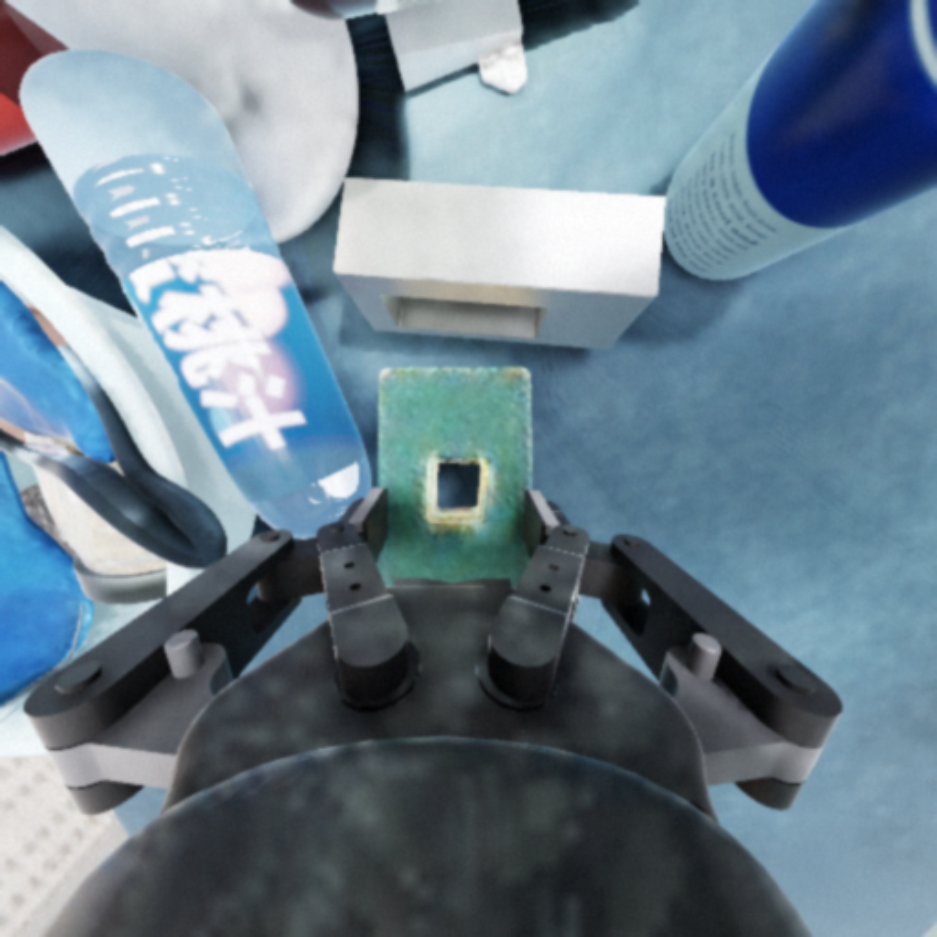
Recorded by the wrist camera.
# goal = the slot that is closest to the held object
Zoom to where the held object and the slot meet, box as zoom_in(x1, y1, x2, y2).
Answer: zoom_in(240, 210, 690, 660)
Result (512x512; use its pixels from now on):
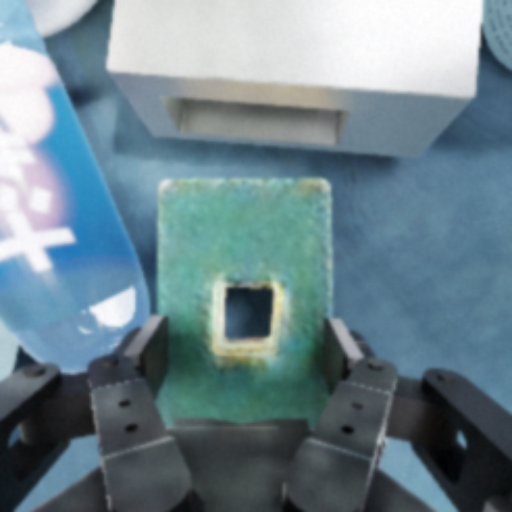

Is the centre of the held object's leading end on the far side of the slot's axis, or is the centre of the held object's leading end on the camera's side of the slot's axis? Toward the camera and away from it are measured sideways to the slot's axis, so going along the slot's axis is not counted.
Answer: far side

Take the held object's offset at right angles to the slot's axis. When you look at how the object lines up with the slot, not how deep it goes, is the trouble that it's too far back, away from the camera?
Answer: Yes

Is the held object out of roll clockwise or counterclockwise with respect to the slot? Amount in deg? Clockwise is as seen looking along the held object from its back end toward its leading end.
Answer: clockwise, 3 deg

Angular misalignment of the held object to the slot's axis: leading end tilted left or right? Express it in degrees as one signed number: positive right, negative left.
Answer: -6

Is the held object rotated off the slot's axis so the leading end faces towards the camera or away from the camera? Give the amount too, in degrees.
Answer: towards, 4 deg

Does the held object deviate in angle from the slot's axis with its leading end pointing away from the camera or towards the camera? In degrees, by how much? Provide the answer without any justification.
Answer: towards, 4 deg

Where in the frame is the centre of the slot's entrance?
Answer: [256, 122]

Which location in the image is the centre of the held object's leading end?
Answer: [246, 185]

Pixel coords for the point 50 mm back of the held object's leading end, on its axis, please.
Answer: [246, 300]

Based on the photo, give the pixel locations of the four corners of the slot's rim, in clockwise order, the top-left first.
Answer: [159, 96], [350, 111], [337, 145], [179, 132]

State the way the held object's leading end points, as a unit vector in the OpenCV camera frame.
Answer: [0.00, -1.00, -0.04]

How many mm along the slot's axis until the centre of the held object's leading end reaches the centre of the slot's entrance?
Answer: 22.5 mm

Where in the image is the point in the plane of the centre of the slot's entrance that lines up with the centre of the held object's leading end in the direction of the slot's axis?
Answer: [251, 134]
